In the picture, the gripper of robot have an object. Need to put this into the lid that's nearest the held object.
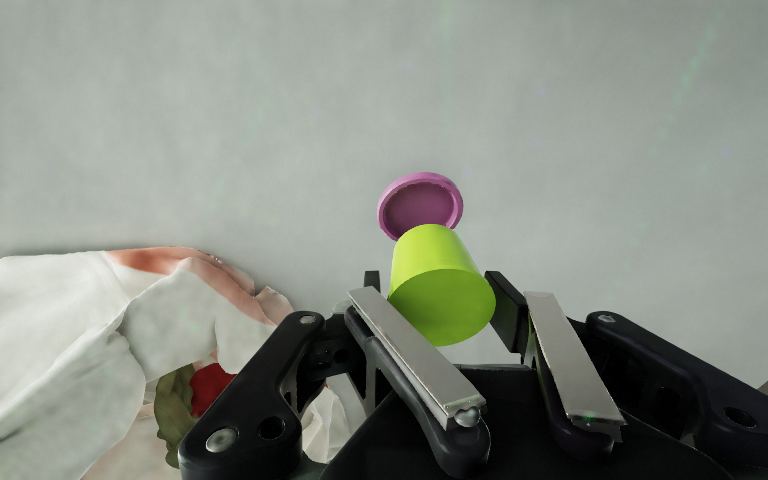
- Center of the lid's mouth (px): (419, 213)
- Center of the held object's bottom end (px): (427, 251)
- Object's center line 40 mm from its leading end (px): (441, 300)
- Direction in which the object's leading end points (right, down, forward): [-0.04, -0.51, 0.86]
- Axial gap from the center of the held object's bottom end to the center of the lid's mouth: 23.7 mm
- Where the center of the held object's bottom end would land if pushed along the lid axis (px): (422, 226)
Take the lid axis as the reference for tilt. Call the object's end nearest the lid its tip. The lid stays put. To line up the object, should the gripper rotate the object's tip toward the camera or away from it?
Rotate the tip 7° toward the camera.
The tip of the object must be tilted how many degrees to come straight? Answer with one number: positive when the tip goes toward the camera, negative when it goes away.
+7°
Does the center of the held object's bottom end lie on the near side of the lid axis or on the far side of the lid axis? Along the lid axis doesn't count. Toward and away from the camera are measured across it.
Far side
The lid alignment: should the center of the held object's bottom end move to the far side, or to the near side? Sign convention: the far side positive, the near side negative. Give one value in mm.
-9.4
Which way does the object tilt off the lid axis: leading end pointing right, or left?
Left
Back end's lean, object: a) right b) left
a
